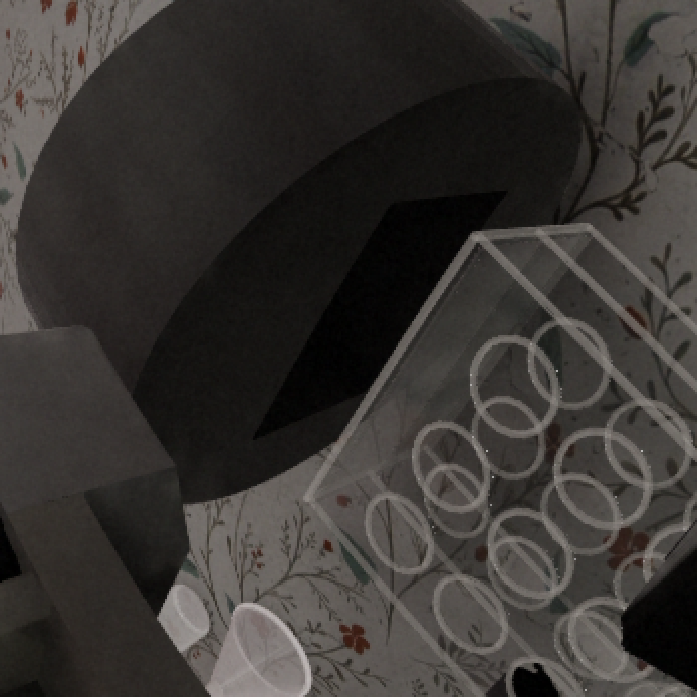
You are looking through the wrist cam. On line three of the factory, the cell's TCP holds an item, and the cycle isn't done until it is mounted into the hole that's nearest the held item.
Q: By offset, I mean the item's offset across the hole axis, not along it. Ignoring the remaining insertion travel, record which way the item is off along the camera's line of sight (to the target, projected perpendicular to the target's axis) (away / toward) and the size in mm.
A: Toward, 19.1 mm
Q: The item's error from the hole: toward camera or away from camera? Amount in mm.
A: Toward camera, 19.1 mm.
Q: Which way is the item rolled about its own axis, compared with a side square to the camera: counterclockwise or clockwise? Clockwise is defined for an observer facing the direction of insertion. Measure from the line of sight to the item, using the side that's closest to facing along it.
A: counterclockwise
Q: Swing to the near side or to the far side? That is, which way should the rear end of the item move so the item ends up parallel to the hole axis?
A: far side
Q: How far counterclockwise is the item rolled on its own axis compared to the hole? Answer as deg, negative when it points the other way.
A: -1
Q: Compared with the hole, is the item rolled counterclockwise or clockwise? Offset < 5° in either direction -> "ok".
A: ok
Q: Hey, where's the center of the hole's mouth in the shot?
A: (375, 316)
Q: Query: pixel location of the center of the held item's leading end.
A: (441, 361)
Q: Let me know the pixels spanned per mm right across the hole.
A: 4.1
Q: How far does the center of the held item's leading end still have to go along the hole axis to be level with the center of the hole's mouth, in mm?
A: 24.7 mm
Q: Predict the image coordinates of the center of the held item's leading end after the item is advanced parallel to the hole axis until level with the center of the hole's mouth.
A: (369, 281)
